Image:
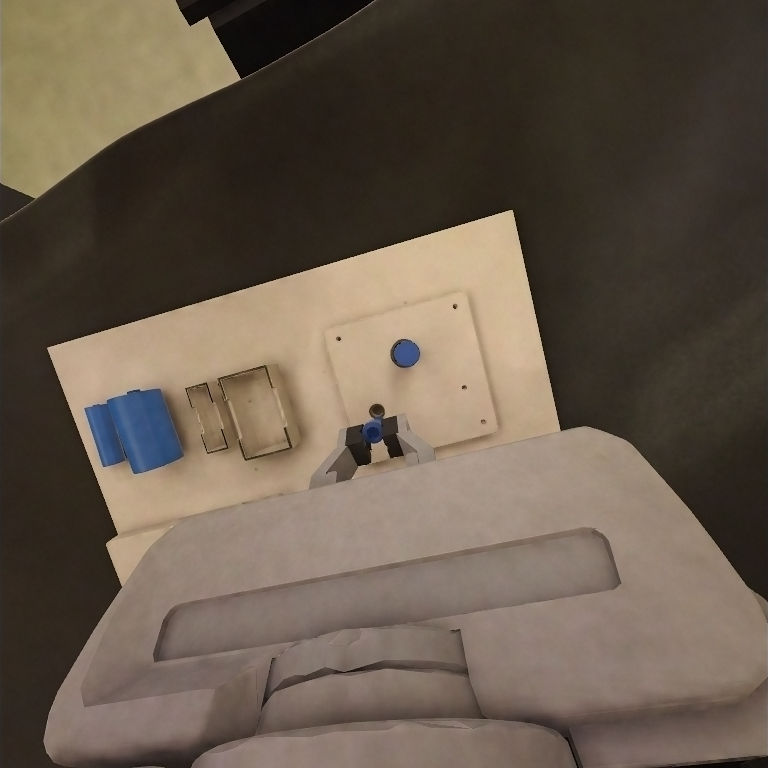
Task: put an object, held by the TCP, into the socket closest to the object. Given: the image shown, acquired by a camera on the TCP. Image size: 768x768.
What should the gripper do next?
Tilt the object's tail end 4.3° to the right, pivoting on its leading end. Move the object 3.2 mm to the left and 0.8 mm toward the top of the picture. Then slide it straight in.

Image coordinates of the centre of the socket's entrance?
(377, 411)

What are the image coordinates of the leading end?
(379, 422)

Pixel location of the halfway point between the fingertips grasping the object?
(375, 427)

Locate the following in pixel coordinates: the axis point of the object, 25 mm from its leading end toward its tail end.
(373, 431)

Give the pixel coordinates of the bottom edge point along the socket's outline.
(377, 417)

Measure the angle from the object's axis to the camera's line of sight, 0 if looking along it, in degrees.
14.3°

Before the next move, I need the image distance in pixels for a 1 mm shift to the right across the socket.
1.3

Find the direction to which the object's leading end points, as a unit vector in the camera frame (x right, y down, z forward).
[0.11, -0.08, 0.99]

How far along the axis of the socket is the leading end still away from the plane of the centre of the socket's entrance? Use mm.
Hard to tell when looking along the axis: probably 17 to 40 mm. A side view would settle it.

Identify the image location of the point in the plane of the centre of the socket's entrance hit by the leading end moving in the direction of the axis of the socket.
(381, 412)
